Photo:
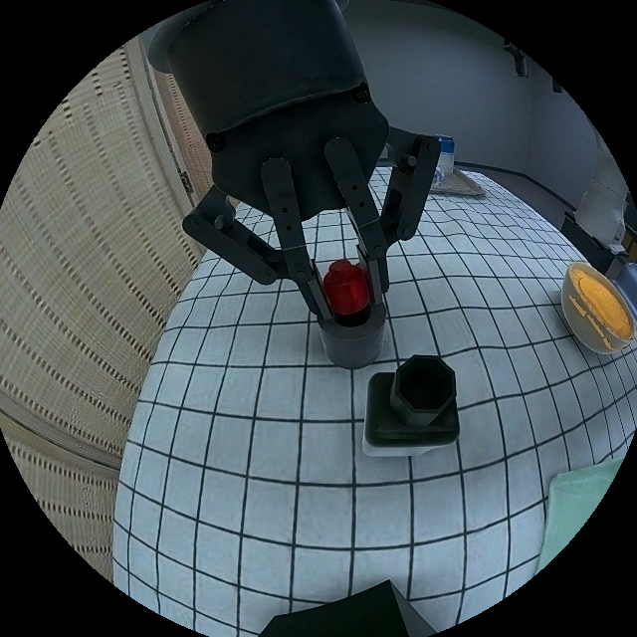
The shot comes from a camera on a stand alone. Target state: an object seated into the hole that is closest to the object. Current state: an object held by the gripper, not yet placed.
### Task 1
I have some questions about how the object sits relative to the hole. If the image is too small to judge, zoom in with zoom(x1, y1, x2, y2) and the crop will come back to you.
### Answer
zoom(300, 230, 400, 330)
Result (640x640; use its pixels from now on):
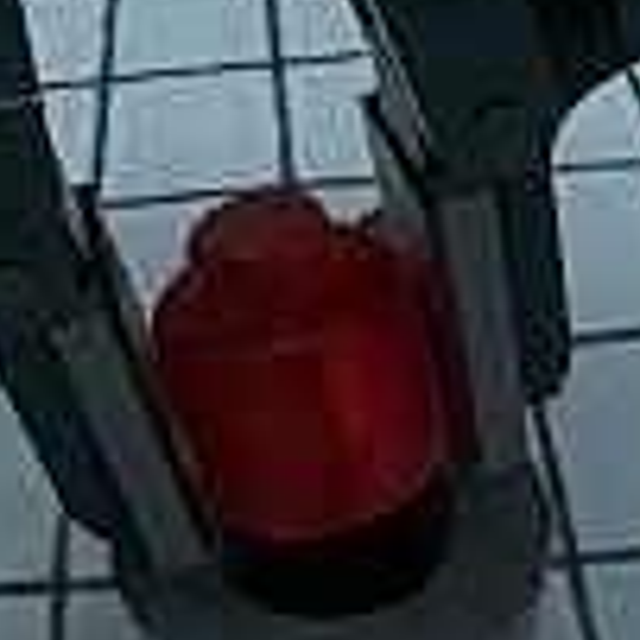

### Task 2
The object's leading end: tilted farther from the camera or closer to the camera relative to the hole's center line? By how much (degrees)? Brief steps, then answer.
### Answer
Leading end at [323, 453]
30 mm back along its center line: [252, 223]
If it were straight, that would be at [305, 239]
The difference has a component of 26.3 px farther from the camera
At about 6.1 px/mm, that's 26.3 / 6.1 = 4.3 mm
Its upper end leans asin(4.3 / 30) = 8° that way, so its leading end points closer to the camera
Answer: Closer, 8 degrees

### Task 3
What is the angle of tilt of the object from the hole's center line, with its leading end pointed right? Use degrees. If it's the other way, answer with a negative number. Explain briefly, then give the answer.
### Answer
Leading end at [323, 453]
30 mm back along its center line: [252, 223]
If it were straight, that would be at [305, 239]
The difference has a component of 52.1 px left
At about 10.15 px/mm, that's 52.1 / 10.15 = 5.1 mm
Its upper end leans asin(5.1 / 30) = 10° that way, so its leading end points right
Answer: 10
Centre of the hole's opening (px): [329, 516]
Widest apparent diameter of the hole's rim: 257 px
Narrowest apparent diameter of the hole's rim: 192 px
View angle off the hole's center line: 42 degrees
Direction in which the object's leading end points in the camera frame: [0.31, 0.72, 0.62]
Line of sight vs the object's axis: 53 degrees
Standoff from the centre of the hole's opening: 7.6 mm
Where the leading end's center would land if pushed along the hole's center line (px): [326, 499]
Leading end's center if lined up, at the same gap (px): [326, 470]
